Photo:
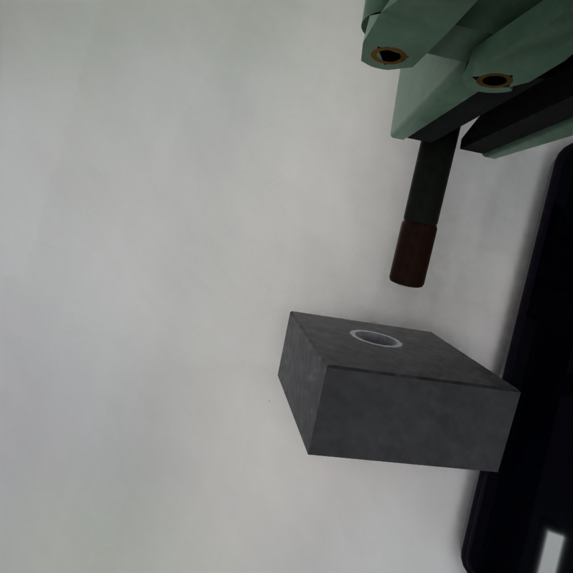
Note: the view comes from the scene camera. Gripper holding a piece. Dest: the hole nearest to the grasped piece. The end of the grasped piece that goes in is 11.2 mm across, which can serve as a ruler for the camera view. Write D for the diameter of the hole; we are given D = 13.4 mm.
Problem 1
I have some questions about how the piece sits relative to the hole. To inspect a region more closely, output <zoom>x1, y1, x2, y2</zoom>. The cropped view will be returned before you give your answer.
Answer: <zoom>270, 140, 520, 390</zoom>
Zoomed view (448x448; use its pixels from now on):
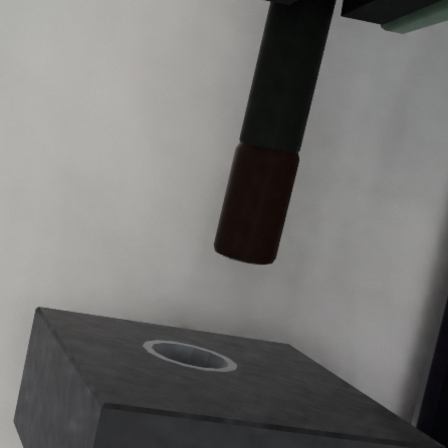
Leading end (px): (242, 258)
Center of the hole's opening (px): (189, 355)
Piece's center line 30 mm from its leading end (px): (282, 89)
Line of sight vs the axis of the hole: 77°
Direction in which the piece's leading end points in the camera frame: [-0.18, 0.96, 0.19]
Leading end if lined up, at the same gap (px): (212, 258)
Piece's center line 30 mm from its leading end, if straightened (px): (283, 89)
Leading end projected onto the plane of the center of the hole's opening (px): (220, 351)
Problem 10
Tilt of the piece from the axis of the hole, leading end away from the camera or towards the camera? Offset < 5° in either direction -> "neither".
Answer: neither
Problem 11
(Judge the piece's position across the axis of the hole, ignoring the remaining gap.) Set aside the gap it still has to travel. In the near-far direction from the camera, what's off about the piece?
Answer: It's too far from the camera.
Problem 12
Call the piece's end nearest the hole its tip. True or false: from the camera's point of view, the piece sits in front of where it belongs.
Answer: False
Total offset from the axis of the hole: 10 mm
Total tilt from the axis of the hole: 1°
